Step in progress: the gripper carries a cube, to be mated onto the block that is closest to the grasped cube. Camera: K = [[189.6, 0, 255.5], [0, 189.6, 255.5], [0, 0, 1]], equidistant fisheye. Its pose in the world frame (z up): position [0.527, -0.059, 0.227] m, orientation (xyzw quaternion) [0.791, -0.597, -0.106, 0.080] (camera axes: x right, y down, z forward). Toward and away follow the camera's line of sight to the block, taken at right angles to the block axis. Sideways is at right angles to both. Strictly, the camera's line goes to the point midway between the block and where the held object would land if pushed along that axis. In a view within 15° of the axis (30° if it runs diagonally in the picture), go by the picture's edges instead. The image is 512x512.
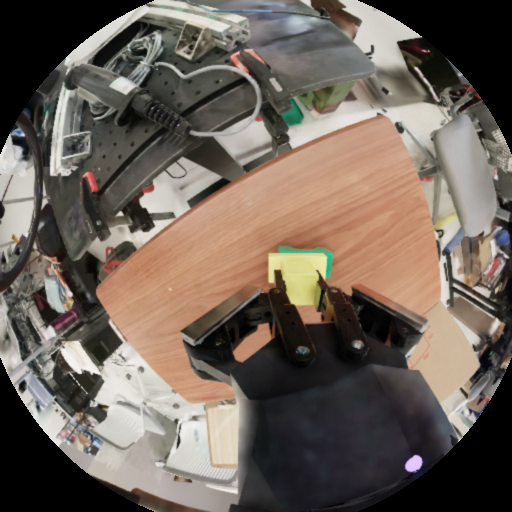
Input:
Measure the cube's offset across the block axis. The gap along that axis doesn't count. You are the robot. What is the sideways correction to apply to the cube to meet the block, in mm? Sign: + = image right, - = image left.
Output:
+5.0 mm

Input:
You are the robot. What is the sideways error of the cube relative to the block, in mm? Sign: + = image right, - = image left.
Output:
-5.0 mm

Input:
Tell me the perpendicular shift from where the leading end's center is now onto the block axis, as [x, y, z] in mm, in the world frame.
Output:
[1.4, -5.3, 0.0]

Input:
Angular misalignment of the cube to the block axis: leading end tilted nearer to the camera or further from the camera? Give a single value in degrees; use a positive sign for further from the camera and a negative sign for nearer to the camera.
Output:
-5

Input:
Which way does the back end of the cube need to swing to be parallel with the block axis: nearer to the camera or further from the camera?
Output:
Nearer

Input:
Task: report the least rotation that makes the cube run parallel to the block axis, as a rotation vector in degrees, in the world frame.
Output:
[-3, 4, 0]

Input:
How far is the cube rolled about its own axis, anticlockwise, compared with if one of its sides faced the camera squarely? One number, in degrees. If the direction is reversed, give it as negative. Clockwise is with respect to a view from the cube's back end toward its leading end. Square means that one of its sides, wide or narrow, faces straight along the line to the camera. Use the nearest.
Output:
-20

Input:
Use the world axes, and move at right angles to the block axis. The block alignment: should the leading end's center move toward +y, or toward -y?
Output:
-y

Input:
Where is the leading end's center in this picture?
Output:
(294, 274)

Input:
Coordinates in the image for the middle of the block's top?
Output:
(298, 270)

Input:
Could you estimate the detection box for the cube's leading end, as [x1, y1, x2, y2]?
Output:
[278, 260, 310, 288]

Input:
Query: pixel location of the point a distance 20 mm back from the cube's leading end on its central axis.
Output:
(297, 284)

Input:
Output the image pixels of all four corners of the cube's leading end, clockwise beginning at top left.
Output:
(279, 260), (310, 260), (307, 288), (278, 288)

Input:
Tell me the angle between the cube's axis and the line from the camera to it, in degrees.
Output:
27

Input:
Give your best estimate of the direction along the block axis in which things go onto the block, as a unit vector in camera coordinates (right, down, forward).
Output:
[0.07, -0.25, 0.96]

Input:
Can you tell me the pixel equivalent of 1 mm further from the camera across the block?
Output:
0.9

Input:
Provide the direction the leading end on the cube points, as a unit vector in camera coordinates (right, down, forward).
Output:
[0.05, -0.33, 0.94]

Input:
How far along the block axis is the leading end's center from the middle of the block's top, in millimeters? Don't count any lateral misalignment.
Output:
Can't tell exactly at this size: probably 9 to 30 mm. A closer look would help.

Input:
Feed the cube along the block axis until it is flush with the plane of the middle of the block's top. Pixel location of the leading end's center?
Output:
(292, 270)

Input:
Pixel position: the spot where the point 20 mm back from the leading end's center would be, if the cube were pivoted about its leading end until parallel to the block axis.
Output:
(297, 283)
